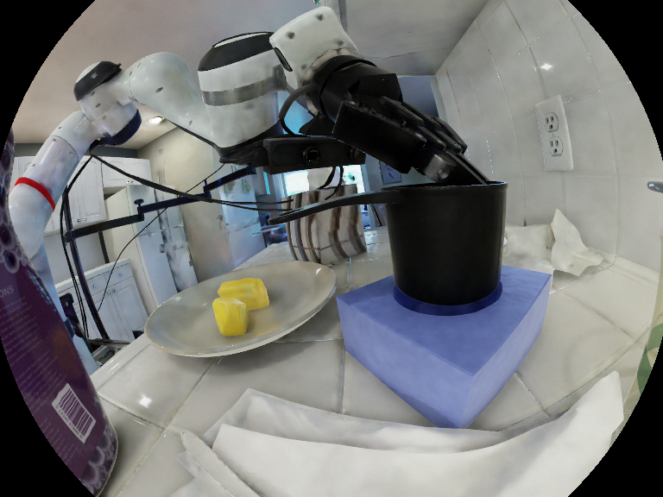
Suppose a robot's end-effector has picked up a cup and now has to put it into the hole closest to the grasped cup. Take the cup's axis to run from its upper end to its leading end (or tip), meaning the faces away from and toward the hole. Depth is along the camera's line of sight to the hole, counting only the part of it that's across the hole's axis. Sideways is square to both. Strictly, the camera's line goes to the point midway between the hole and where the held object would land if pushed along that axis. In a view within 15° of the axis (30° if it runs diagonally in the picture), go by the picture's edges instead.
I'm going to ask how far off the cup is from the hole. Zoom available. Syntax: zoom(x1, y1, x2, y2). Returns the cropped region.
zoom(360, 190, 560, 390)
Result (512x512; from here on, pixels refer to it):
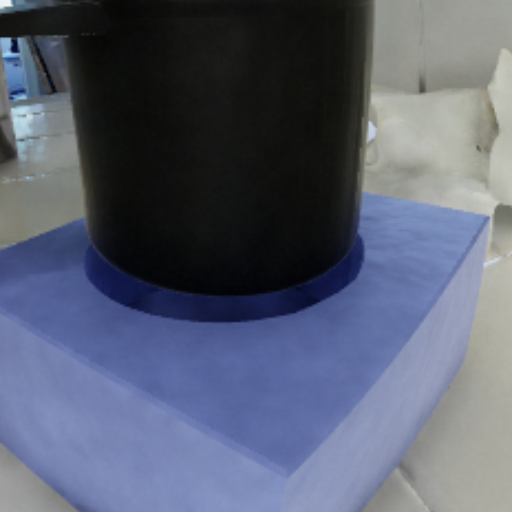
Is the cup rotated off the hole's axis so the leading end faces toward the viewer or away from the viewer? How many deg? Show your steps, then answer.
If it were straight, the cup would be seen about 67° from end-on
It's seen about 66° from end-on
Its upper end leans 67 - 66 = 1° toward the viewer, so its leading end points away from the viewer
Answer: away, 1°
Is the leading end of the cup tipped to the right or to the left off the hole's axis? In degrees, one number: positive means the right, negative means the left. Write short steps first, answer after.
Leading end at (222, 235)
50 mm back along its center line: (220, 34)
If it were straight, that would be at (210, 35)
The difference has a component of 9.7 px to the right
At about 4.16 px/mm, that's 9.7 / 4.16 = 2.3 mm
Its upper end leans asin(2.3 / 50) = 3° that way, so its leading end points to the left
Answer: -3
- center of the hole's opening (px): (225, 247)
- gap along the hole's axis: 3.2 mm
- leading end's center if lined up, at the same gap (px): (225, 236)
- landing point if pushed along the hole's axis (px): (223, 247)
